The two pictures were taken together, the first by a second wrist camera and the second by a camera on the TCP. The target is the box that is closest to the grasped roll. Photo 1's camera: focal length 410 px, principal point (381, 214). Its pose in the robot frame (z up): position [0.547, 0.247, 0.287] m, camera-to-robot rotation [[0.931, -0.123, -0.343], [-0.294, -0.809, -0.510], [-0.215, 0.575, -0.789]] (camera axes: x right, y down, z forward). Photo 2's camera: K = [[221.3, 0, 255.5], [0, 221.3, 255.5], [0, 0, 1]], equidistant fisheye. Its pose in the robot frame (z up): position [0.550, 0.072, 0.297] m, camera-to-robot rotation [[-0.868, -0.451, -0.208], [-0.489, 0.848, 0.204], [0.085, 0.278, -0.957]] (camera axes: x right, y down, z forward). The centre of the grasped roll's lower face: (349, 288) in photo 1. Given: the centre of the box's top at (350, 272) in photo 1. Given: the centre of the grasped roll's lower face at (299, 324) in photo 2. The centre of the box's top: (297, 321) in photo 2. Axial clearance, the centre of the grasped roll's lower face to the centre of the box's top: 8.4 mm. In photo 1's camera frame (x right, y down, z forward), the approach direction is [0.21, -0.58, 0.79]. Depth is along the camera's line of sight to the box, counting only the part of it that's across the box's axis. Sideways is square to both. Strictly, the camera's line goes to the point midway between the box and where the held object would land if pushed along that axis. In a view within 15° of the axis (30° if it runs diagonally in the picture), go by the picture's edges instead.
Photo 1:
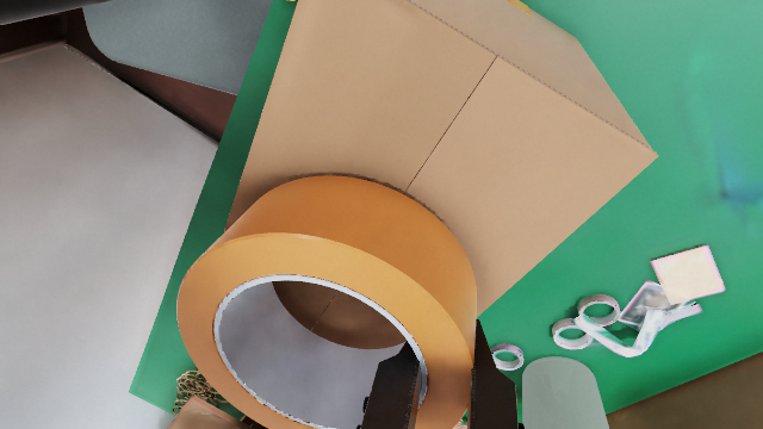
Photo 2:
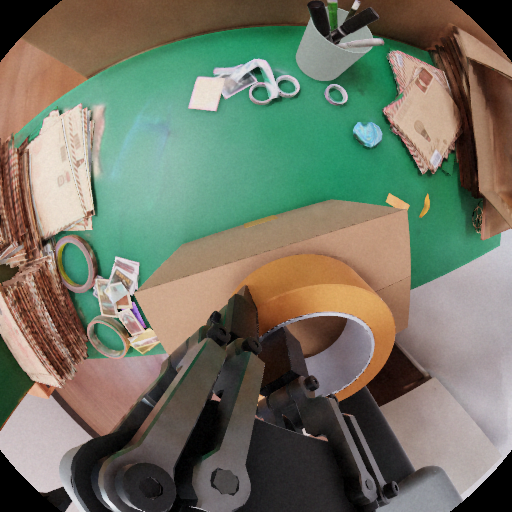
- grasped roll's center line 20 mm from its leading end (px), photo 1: (335, 320)
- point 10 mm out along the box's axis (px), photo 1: (344, 288)
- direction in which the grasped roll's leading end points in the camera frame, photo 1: [0.22, -0.50, 0.84]
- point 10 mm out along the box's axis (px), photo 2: (300, 328)
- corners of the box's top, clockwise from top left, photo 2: (132, 292), (407, 208), (408, 327), (197, 397)
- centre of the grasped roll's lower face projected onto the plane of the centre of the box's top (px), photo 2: (297, 318)
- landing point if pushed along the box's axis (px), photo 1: (354, 275)
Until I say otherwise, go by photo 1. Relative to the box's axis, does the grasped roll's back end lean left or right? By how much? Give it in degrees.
2° left
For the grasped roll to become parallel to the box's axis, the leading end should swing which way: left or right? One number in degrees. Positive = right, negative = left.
-2
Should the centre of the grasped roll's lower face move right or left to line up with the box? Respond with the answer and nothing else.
left
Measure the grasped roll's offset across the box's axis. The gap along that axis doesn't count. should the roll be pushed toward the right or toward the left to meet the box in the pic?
toward the left
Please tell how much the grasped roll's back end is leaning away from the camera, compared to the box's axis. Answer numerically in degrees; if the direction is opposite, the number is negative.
-5
